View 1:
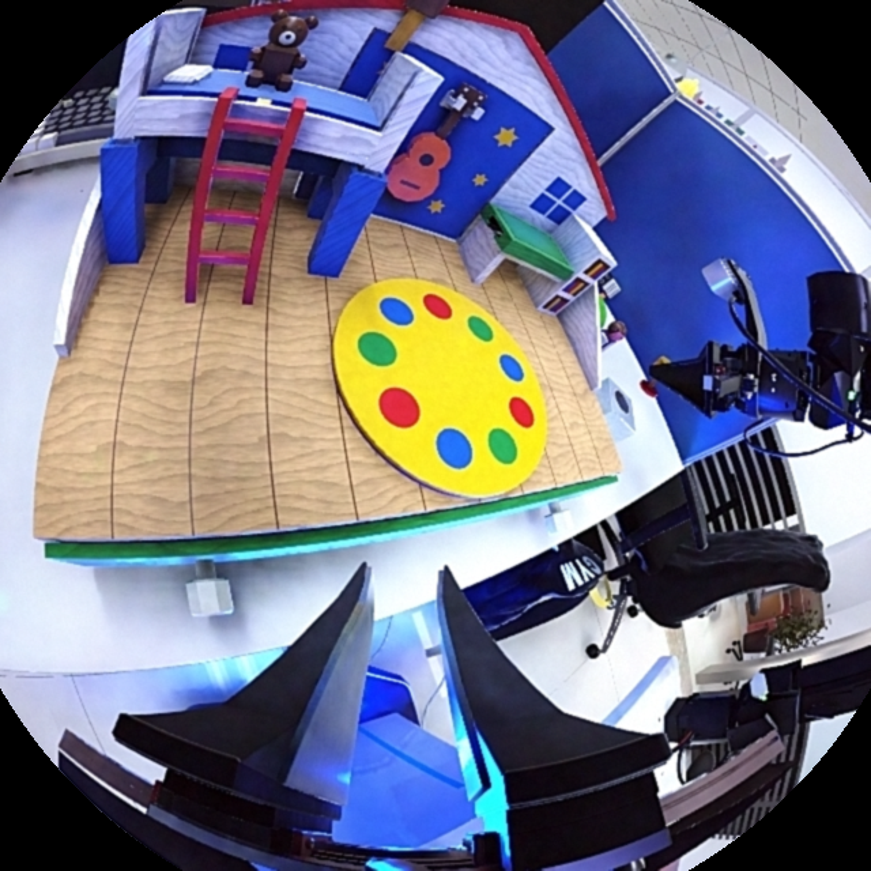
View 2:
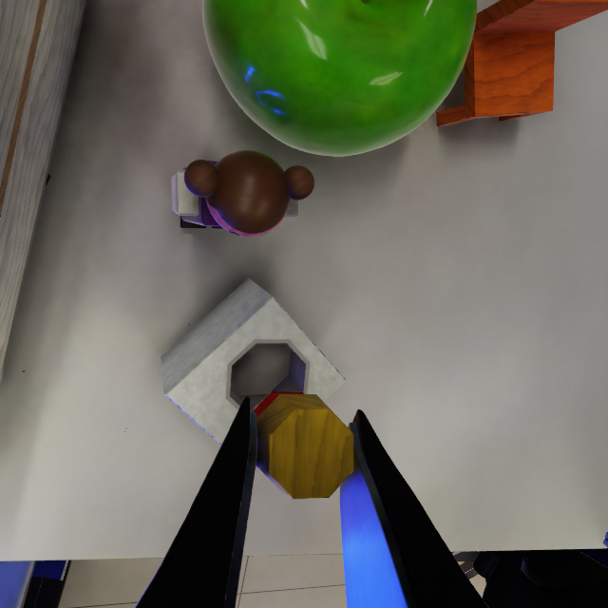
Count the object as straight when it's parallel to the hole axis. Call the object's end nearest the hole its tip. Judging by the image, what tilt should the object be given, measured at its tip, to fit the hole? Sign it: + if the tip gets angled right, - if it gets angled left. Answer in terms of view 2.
-6.0°
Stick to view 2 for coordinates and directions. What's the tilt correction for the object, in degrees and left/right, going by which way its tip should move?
6.0° left
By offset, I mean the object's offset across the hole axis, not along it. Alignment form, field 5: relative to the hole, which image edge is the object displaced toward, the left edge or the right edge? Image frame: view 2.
Left edge
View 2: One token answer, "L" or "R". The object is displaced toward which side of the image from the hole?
L
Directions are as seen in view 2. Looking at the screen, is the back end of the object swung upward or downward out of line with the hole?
upward
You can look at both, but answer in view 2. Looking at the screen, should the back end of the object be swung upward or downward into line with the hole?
downward
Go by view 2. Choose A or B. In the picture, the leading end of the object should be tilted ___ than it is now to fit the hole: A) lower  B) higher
B
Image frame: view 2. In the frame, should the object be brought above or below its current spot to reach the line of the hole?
Above
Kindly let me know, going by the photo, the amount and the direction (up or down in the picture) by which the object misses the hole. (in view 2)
Down, 2 mm
